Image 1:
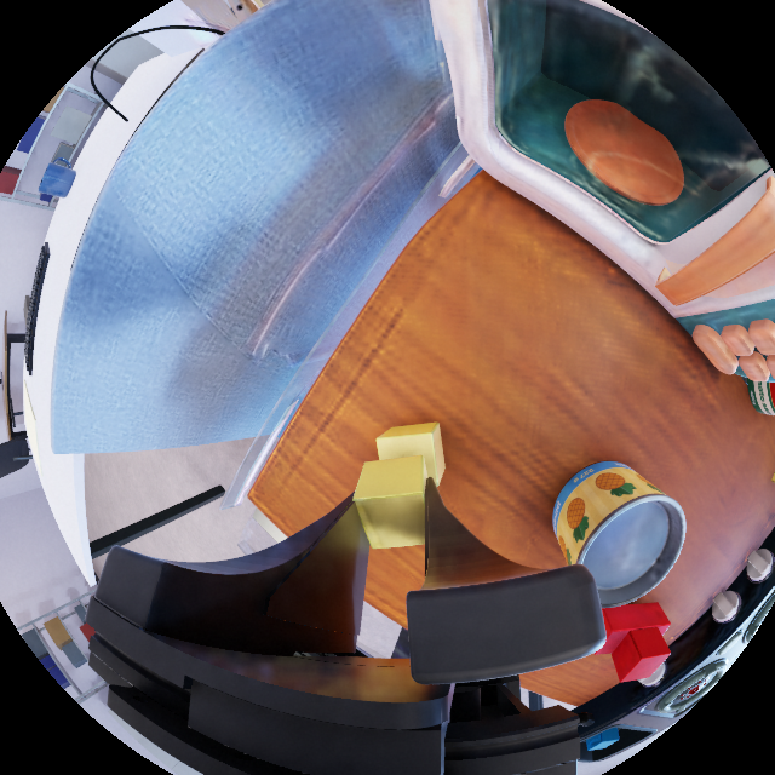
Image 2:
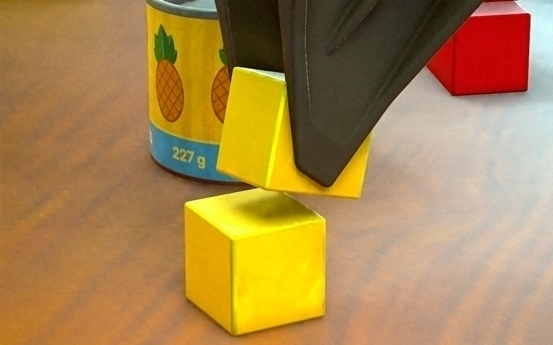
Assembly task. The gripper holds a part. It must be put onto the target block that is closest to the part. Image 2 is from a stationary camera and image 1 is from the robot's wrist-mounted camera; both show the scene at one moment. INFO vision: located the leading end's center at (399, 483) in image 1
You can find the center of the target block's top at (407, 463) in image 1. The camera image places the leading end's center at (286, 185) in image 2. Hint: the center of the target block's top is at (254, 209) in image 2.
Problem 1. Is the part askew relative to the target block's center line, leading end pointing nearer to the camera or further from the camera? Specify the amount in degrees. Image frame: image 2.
Nearer, 14°
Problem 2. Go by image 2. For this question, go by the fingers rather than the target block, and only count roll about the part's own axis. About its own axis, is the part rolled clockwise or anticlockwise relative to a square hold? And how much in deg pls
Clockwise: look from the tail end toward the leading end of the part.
Anticlockwise, 2°
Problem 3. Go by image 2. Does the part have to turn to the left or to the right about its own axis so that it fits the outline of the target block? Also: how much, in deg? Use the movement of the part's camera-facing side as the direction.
Left, 1°
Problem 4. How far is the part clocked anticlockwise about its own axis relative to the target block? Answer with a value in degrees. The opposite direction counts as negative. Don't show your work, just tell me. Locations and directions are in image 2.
1
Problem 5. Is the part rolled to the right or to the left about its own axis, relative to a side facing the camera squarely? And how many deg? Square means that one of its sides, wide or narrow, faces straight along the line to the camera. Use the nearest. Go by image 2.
Right, 32°
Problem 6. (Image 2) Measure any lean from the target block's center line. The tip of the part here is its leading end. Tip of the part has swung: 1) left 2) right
1
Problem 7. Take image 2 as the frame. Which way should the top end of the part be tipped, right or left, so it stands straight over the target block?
It should be tipped left.
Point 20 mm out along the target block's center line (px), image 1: (397, 476)
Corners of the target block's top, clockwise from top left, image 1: (374, 438), (432, 432), (439, 487), (383, 490)
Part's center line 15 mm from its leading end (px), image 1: (397, 502)
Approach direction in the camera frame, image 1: [0.28, -0.08, 0.96]
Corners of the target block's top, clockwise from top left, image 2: (182, 201), (274, 183), (327, 218), (232, 238)
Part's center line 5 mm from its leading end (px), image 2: (290, 167)
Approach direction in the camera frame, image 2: [0.00, 0.93, 0.35]
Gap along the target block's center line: 7 mm
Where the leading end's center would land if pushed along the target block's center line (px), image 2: (286, 208)
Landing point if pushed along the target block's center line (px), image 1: (402, 478)
